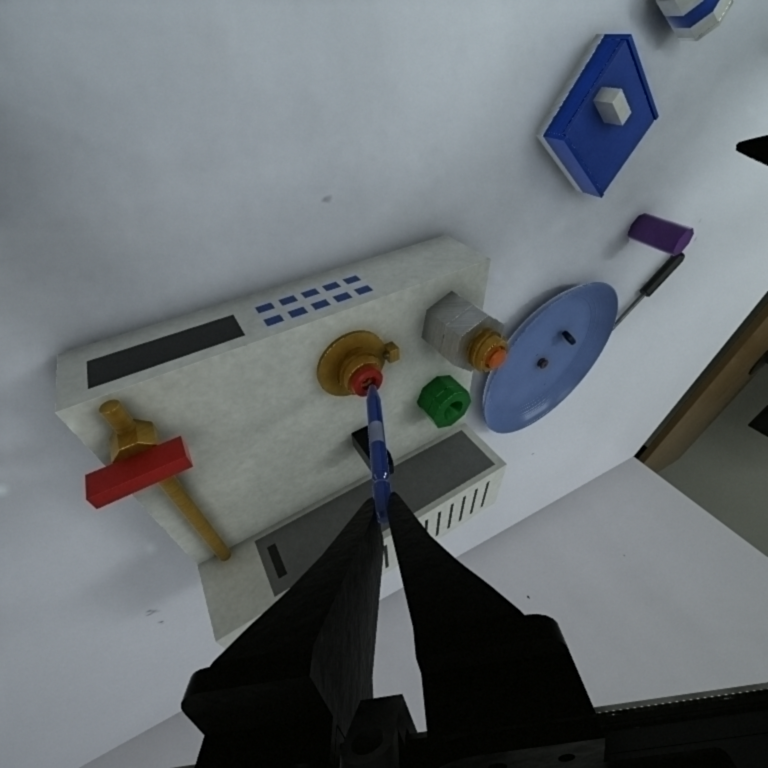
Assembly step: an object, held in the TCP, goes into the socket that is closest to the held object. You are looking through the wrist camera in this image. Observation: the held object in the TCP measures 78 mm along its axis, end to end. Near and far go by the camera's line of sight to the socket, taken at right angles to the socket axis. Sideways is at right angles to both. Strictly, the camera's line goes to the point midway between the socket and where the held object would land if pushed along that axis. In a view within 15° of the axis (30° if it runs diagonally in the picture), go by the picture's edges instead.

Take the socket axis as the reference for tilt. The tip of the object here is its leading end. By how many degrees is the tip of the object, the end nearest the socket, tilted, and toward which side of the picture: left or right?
23° to the right
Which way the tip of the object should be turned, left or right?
It should be turned to the left.
